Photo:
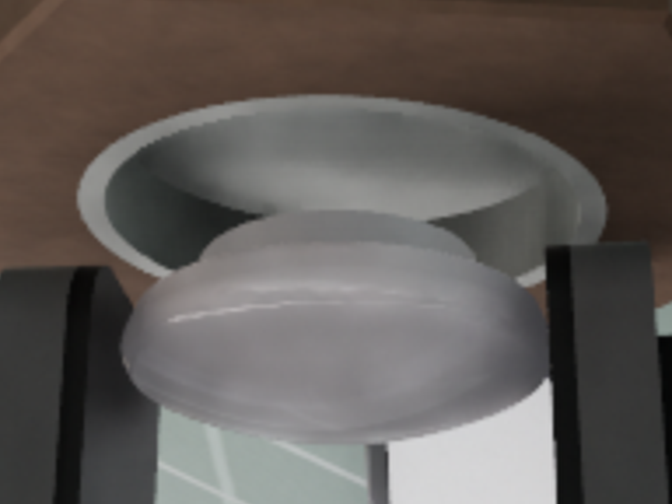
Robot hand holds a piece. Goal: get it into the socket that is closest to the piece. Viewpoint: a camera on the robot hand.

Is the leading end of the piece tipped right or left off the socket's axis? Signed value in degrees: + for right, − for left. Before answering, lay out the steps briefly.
Leading end at [338, 266]
10 mm back along its center line: [337, 402]
If it were straight, that would be at [333, 402]
The difference has a component of 4.1 px right
At about 14.72 px/mm, that's 4.1 / 14.72 = 0.3 mm
Its tail end leans asin(0.3 / 10) = 2° that way, so its leading end points left
=> -2
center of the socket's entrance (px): [342, 217]
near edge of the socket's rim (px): [346, 109]
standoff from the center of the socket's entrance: 4.6 mm
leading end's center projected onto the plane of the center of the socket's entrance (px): [340, 206]
